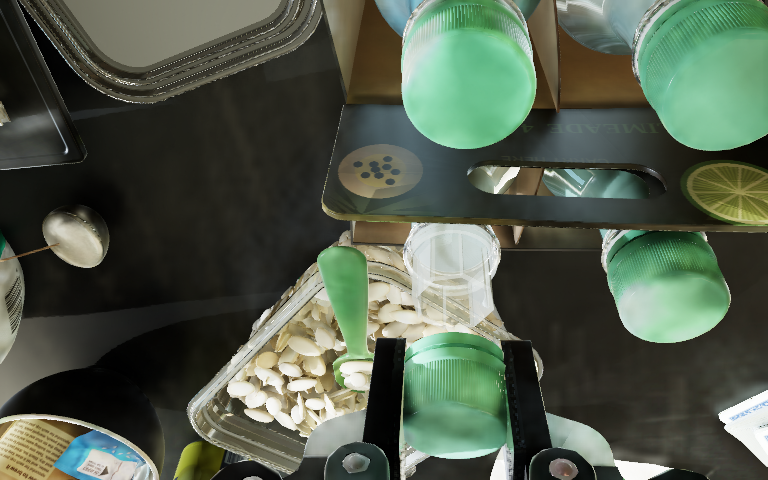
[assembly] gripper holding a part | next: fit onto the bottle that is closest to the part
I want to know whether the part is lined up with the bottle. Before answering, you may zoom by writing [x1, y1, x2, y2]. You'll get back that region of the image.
[360, 230, 610, 480]
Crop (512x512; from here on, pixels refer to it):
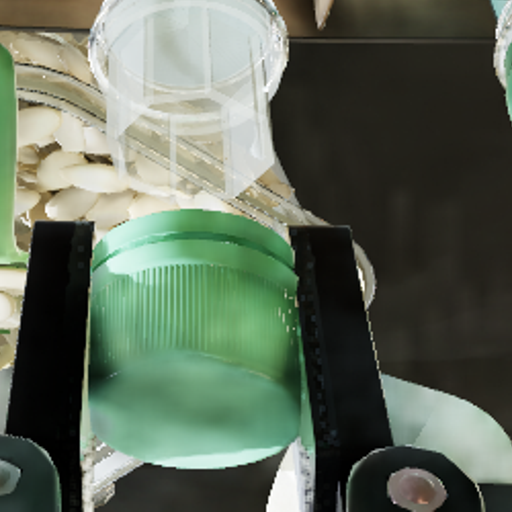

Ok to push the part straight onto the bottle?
Not yet. Tilt the part's tail end 5 deg toward the viewer, pivoting on its leading end. Shift the part 0.007 m toward the viewer. Then slide it straight on.

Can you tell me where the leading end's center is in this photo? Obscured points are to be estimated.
[192, 270]

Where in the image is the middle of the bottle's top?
[190, 149]

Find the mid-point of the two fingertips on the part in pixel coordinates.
[191, 281]

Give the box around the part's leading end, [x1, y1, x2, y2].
[87, 207, 298, 326]

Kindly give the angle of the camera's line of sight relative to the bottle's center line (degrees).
47 deg

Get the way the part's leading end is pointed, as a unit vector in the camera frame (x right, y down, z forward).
[0.06, -0.71, 0.70]

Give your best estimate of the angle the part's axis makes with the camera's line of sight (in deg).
56 deg

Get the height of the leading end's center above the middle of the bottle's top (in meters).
0.013 m

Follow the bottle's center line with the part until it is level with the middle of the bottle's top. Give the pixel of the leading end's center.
[190, 188]

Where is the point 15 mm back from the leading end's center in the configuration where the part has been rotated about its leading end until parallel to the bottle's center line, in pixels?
[195, 380]

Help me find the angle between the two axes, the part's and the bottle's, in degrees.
5 deg
